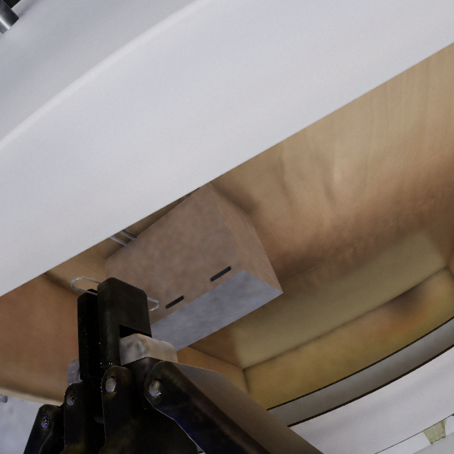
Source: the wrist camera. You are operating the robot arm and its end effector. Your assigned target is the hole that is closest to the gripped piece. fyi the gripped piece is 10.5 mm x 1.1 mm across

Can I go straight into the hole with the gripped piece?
No. Swing the gripped piece's tail end 2° toward the top of the picture and 2° further from the camera, pivoting on its leading end. Move the gripped piece 5 mm toward the top of the picture. Then push it straight in.
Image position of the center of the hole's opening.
(174, 302)
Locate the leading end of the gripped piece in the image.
(156, 307)
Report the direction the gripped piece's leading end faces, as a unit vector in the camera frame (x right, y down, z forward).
[0.66, 0.41, 0.64]
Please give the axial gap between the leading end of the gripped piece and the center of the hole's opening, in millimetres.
10 mm
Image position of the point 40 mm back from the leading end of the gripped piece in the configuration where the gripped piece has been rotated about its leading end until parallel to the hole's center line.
(89, 283)
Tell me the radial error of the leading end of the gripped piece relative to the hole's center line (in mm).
5 mm
